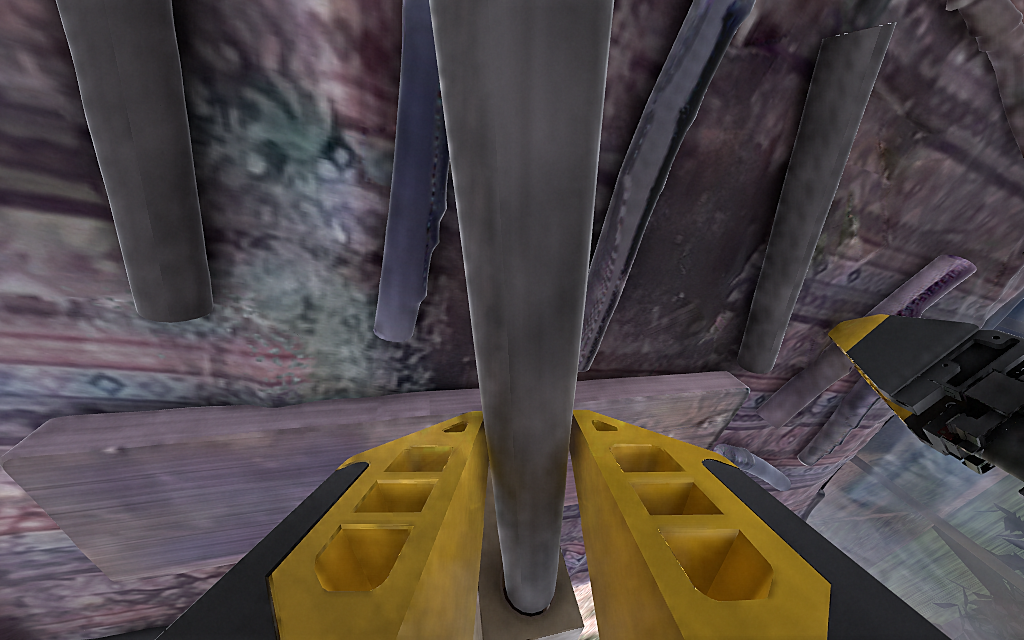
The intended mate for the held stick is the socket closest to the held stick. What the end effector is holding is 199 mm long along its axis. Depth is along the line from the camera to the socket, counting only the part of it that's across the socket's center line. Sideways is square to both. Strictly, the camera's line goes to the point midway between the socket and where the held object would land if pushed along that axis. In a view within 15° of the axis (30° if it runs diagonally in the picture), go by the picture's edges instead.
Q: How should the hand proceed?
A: Tilt the held stick's rear end 7° right and 8° away from the camera, pivoting on its leading end. Shift the held stick 2 mm away from the camera. Then push it straight in.

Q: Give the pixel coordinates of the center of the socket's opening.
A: (528, 582)

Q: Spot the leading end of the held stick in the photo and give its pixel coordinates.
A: (530, 580)

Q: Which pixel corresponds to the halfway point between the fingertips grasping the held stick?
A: (527, 423)

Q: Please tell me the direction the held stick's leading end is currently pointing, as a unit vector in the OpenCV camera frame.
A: [0.04, 0.84, 0.54]

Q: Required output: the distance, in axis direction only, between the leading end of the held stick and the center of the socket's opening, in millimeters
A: 6
